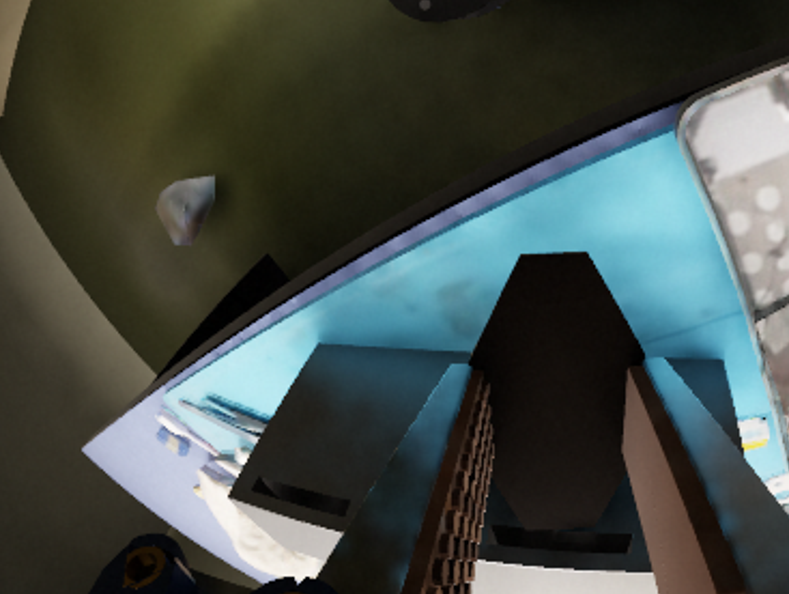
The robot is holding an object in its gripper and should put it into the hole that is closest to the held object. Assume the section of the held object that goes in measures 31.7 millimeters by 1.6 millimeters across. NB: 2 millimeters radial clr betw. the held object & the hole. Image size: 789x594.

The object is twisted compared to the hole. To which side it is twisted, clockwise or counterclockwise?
Counterclockwise
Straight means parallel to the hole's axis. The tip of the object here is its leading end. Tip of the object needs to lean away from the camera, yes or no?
Yes
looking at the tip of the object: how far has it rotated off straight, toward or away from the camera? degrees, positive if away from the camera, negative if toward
-22°
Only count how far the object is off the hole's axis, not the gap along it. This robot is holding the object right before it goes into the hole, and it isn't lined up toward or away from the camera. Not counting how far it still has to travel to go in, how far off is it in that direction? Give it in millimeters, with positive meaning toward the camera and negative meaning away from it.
-1.9 mm
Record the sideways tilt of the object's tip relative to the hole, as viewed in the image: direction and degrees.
Left, 2°
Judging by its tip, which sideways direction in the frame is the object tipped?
Left
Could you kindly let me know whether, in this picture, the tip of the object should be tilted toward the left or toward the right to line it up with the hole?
The tip should be tilted toward the right.
